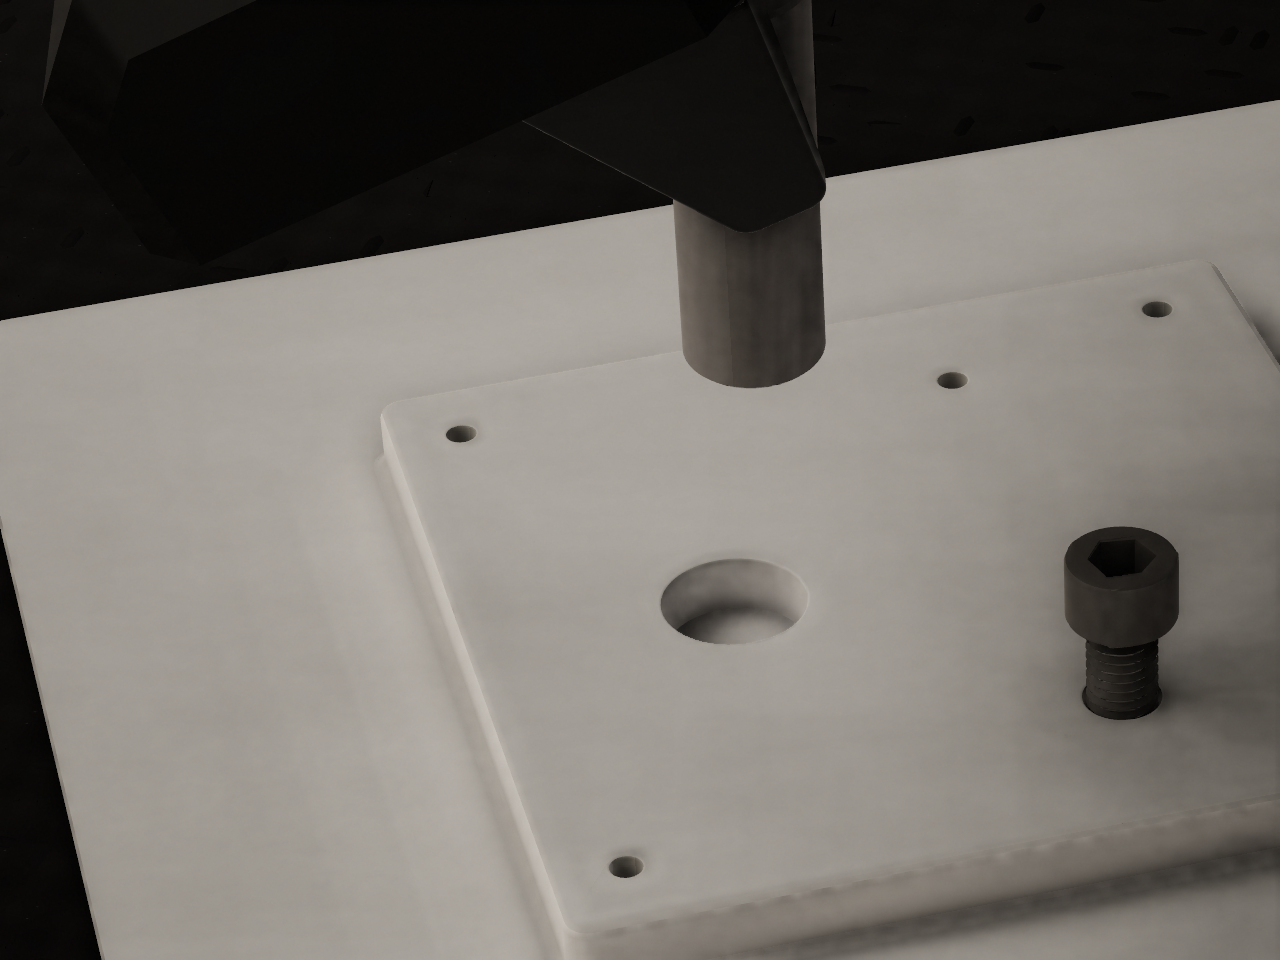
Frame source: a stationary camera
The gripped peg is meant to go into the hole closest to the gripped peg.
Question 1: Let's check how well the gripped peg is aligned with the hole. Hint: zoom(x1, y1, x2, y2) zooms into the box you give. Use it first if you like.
zoom(410, 100, 1040, 730)
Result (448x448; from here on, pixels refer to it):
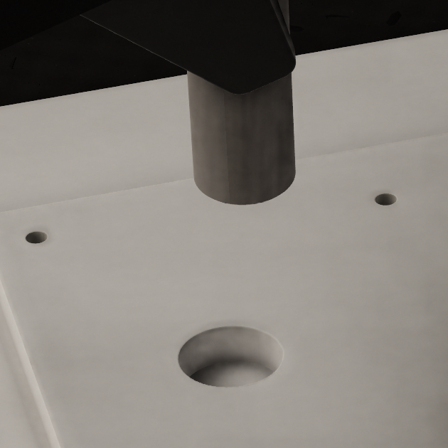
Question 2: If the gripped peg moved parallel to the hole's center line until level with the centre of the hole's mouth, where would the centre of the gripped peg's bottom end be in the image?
(255, 376)
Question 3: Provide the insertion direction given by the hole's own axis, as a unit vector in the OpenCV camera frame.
[0.06, 0.83, 0.56]
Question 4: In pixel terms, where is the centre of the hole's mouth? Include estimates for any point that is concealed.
(230, 355)
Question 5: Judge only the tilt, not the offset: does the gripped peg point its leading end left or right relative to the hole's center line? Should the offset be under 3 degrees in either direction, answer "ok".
ok
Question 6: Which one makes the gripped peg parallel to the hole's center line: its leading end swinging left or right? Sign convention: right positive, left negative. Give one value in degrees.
0
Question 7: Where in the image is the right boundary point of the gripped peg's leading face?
(295, 173)
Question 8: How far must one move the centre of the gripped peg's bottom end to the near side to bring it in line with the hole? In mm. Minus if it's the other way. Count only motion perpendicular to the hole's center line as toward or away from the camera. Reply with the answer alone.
-6.4
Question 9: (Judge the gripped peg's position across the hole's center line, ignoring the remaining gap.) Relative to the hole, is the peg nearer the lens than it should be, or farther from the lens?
Nearer
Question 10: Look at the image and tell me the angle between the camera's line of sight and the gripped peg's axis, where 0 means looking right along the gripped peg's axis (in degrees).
53 degrees
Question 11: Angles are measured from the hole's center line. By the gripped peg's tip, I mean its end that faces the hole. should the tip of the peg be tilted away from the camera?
no
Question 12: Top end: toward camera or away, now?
toward
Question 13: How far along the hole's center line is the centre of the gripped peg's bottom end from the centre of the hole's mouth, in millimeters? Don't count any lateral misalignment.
39.2 mm
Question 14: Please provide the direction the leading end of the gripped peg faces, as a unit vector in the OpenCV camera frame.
[0.06, 0.78, 0.62]
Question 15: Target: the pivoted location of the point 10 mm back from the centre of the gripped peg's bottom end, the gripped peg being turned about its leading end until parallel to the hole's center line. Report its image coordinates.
(241, 122)
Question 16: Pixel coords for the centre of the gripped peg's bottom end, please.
(244, 176)
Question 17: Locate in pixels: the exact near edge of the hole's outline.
(232, 386)
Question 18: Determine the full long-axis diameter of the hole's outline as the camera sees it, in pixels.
104 px
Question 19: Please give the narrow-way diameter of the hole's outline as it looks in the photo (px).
60 px
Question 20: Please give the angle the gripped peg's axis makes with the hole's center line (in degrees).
5 degrees
